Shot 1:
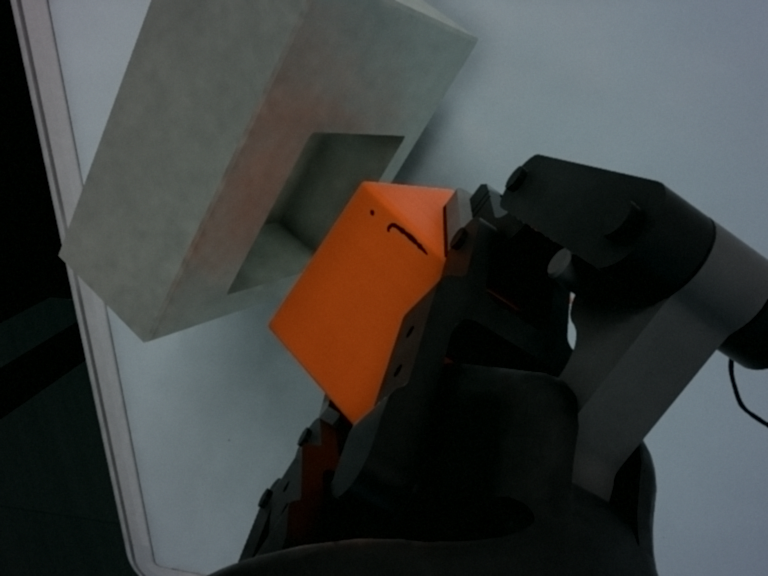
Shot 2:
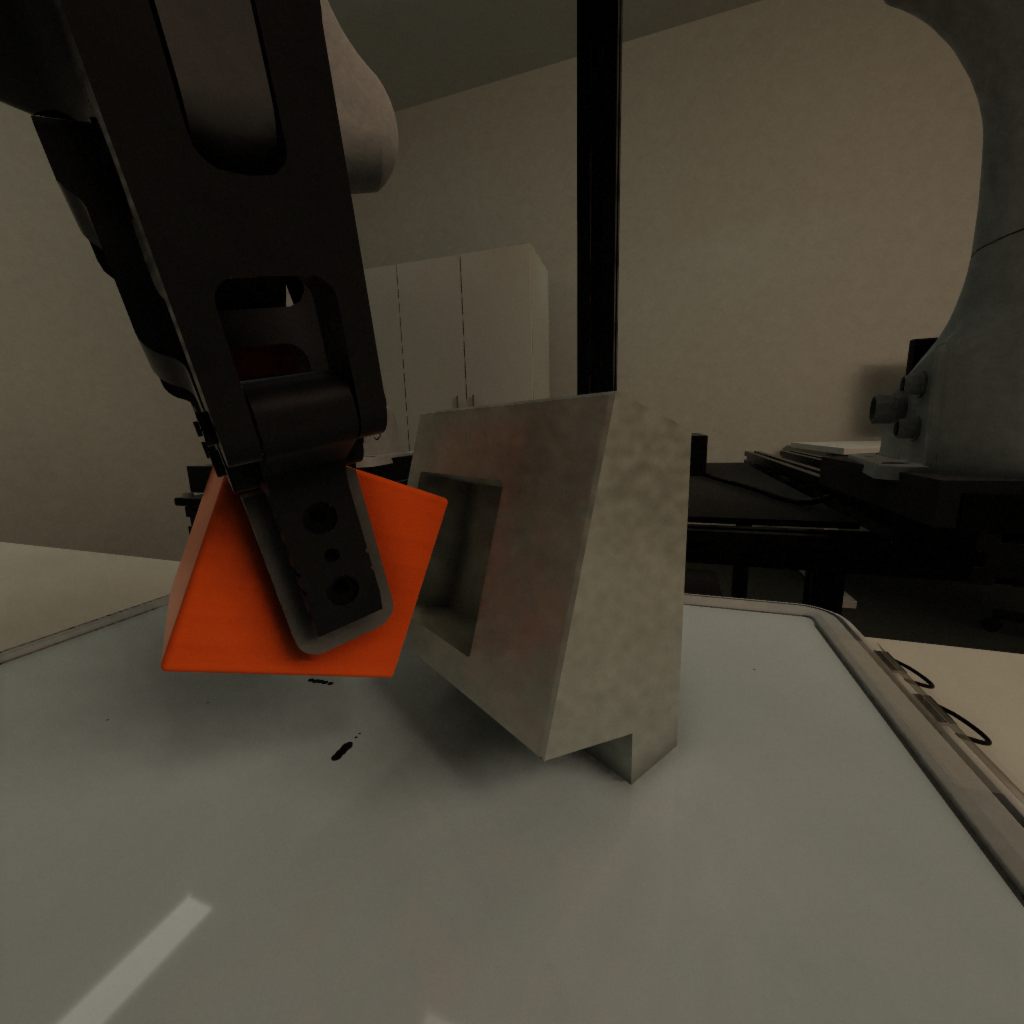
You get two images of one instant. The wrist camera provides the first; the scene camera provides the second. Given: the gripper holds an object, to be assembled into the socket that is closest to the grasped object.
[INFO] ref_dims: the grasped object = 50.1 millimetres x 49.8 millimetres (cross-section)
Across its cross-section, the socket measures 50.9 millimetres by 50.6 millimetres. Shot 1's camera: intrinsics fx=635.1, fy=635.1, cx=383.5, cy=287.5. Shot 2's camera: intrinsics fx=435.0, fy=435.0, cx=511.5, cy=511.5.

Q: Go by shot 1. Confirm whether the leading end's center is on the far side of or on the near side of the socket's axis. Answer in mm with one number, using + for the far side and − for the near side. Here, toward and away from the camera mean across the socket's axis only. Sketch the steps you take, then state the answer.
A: Shot 1: leading end at [363, 252], socket at [321, 210]
Shot 2: leading end at [388, 565], socket at [441, 551]
Let g be the gap along the axis, d the offset away from shot 1's camera, and s the offset downward in shot 1
s ≈ 1.4 mm
In shot 1 it looks 17.0 mm out along the axis: 0.92 g + 0.39 d = 17.0
In shot 2 it looks 5.8 mm across the axis (down is positive): 0.84 d - 0.55 s = 5.8
Solving: g = 15.2 mm, d = 7.8 mm
So: 7.8
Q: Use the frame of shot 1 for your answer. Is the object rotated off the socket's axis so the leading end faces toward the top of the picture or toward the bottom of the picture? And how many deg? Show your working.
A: Leading end at [363, 252]
20 mm back along its center line: [410, 300]
If it were straight, that would be at [415, 296]
The difference has a component of 5.7 px toward the bottom of the picture
At about 3.57 px/mm, that's 5.7 / 3.57 = 1.6 mm
Its rear end leans asin(1.6 / 20) = 5° that way, so its leading end points toward the top of the picture
So: up, 5°
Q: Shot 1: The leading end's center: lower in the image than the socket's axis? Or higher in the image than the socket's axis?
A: lower
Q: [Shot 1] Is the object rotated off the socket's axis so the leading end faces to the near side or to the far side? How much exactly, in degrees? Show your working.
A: Leading end at [363, 252]
20 mm back along its center line: [410, 300]
If it were straight, that would be at [415, 296]
The difference has a component of 1.3 px to the near side
At about 0.74 px/mm, that's 1.3 / 0.74 = 1.8 mm
Its rear end leans asin(1.8 / 20) = 5° that way, so its leading end points to the far side
So: far side, 5°
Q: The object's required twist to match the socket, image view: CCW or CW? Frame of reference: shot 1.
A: CCW
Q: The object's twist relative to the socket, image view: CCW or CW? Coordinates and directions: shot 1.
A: CW
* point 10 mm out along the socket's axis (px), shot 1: [346, 232]
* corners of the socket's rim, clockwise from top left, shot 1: [311, 131], [406, 135], [328, 265], [225, 295]
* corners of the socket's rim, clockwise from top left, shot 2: [420, 471], [503, 480], [469, 658], [394, 605]
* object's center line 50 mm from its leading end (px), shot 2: [198, 528]
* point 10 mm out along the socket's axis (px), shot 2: [414, 549]
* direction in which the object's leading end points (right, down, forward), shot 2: [0.75, 0.26, 0.61]
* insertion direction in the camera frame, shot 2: [0.76, 0.14, 0.64]
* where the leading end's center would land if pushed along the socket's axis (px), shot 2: [431, 568]
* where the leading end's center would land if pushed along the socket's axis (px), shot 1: [326, 221]
